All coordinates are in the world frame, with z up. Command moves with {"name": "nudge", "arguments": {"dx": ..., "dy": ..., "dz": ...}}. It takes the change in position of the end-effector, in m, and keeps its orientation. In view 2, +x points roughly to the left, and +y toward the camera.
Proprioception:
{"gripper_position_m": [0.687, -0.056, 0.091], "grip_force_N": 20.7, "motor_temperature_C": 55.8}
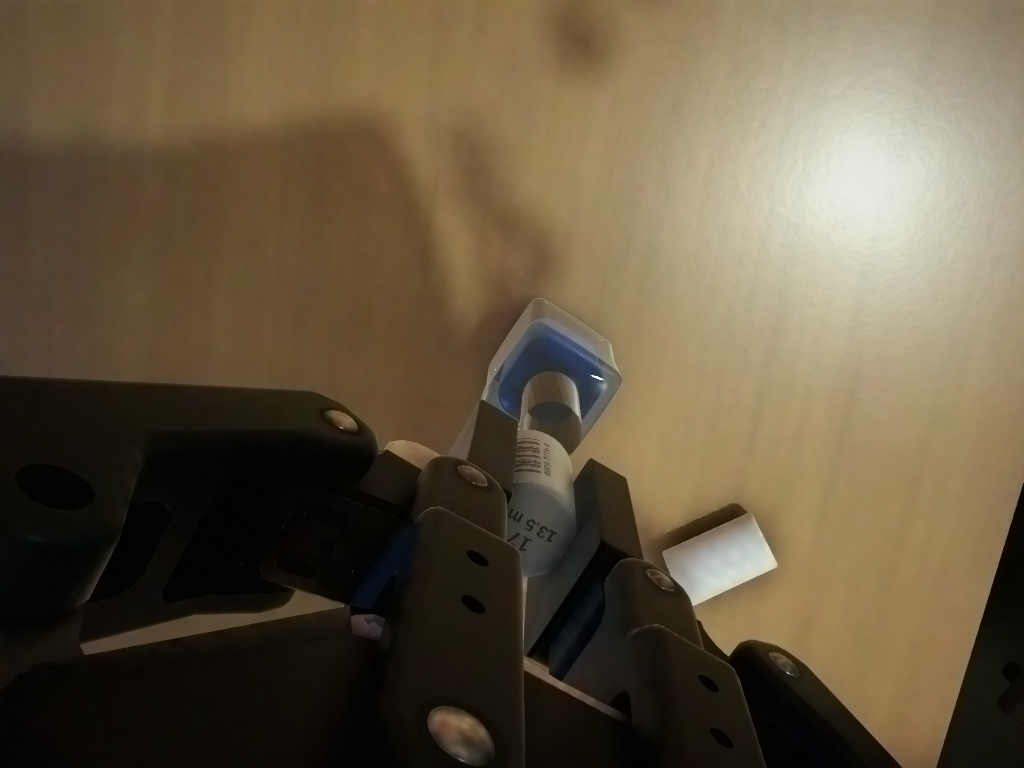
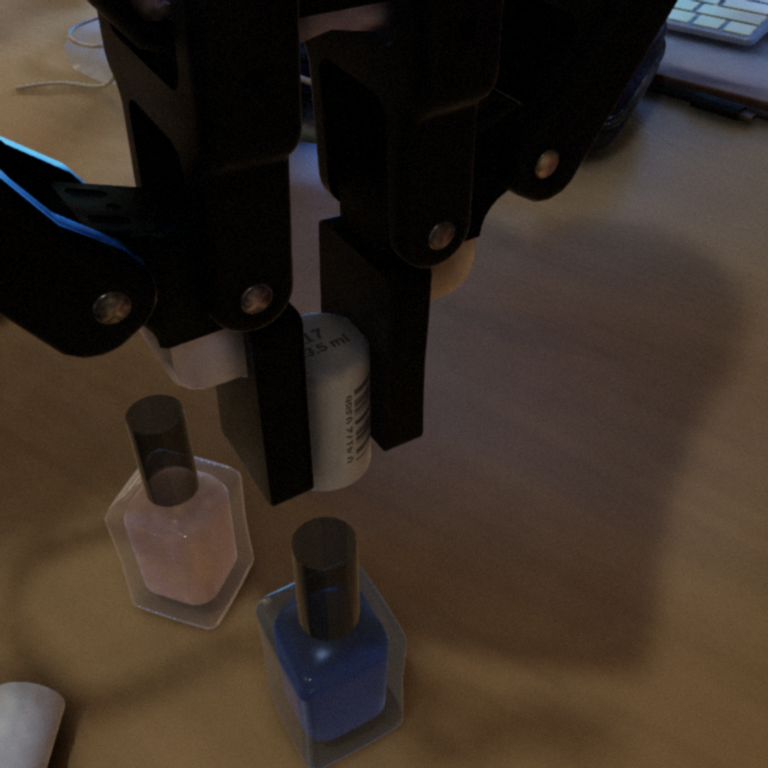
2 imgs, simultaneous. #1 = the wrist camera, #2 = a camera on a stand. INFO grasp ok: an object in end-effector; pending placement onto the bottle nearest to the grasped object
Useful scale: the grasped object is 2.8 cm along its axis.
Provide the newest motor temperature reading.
55.8 C
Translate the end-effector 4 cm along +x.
{"name": "nudge", "arguments": {"dx": 0.040, "dy": 0.000, "dz": 0.000}}
